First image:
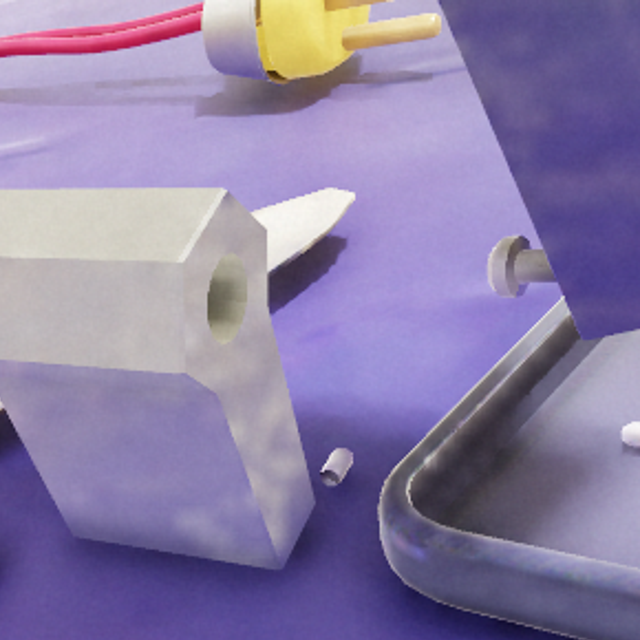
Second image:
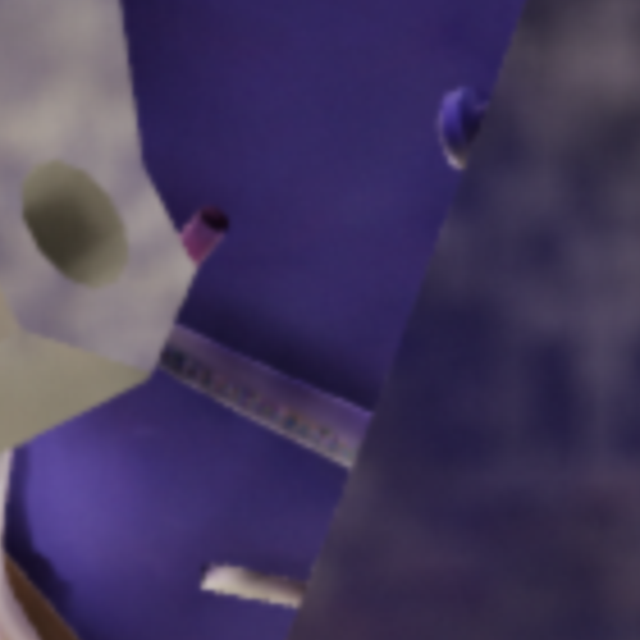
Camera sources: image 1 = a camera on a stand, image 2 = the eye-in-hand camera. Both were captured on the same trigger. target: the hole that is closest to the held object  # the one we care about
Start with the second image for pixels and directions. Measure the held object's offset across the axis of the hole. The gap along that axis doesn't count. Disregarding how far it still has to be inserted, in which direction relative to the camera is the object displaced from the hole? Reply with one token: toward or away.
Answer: toward
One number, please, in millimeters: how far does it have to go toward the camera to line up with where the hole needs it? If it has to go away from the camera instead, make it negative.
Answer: -2.5 mm
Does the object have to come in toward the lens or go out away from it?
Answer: out
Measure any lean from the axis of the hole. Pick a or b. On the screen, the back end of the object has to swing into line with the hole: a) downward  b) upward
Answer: b
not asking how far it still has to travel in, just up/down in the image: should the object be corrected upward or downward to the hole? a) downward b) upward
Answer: b
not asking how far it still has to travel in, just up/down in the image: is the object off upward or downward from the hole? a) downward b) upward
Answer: a
